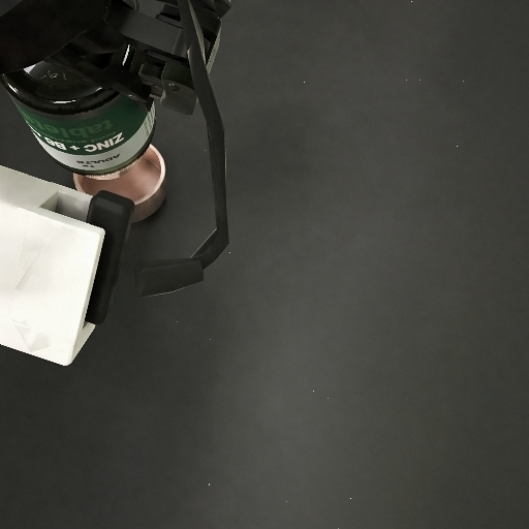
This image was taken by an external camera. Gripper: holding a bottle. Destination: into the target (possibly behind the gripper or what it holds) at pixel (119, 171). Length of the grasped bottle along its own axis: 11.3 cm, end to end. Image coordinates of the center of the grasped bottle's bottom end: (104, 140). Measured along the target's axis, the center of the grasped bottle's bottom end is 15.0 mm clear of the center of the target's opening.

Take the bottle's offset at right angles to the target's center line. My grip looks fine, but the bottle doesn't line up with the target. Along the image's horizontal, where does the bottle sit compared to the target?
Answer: To the left of it.
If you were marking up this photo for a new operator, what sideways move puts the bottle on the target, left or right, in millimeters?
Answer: Right, 5 mm
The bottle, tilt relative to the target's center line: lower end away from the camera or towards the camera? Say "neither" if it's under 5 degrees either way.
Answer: Away
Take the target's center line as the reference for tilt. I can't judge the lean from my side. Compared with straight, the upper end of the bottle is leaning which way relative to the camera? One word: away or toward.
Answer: toward
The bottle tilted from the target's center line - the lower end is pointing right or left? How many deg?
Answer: Right, 4.0 degrees
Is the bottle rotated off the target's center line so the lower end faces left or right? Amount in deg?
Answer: Right, 4.0 degrees
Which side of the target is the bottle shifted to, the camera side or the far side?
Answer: The far side, 12 mm.
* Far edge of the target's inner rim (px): (112, 138)
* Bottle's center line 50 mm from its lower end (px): (89, 103)
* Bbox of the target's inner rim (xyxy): [77, 138, 161, 205]
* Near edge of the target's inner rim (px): (126, 205)
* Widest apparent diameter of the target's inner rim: 84 px
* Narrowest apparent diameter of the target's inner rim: 67 px
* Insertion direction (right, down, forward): [-0.06, 0.49, 0.87]
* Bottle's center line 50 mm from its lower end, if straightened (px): (91, 78)
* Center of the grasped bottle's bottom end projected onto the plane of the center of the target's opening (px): (108, 156)
